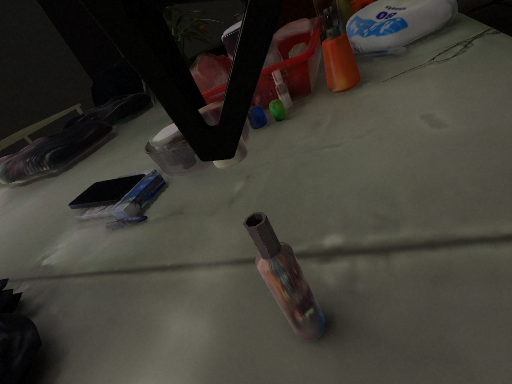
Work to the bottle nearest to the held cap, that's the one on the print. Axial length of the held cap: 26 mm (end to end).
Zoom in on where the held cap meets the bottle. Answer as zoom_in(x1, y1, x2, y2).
zoom_in(170, 80, 340, 250)
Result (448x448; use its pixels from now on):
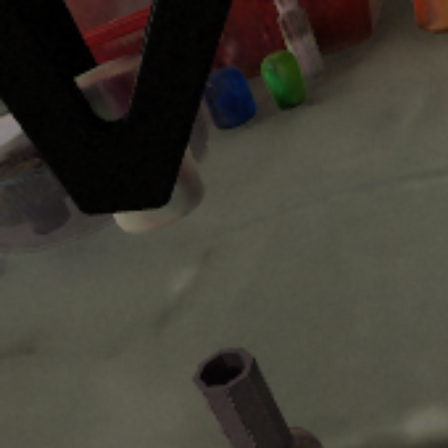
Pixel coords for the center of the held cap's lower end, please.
(163, 210)
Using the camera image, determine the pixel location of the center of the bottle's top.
(222, 368)
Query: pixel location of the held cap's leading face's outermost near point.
(172, 226)
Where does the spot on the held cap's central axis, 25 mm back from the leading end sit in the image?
(104, 78)
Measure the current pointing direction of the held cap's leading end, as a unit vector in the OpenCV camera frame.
[0.35, 0.81, 0.48]
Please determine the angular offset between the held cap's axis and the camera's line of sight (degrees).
69 degrees
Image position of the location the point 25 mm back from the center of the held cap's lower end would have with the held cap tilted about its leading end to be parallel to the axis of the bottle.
(98, 82)
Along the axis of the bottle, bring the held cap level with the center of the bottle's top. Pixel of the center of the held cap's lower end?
(230, 342)
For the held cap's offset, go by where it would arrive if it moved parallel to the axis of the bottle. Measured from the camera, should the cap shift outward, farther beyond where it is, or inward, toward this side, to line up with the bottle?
Inward
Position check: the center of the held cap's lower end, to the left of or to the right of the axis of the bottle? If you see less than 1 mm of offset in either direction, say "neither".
right
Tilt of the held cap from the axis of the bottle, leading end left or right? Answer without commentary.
left
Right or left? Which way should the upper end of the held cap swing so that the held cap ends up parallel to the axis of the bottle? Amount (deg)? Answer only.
left, 3 degrees
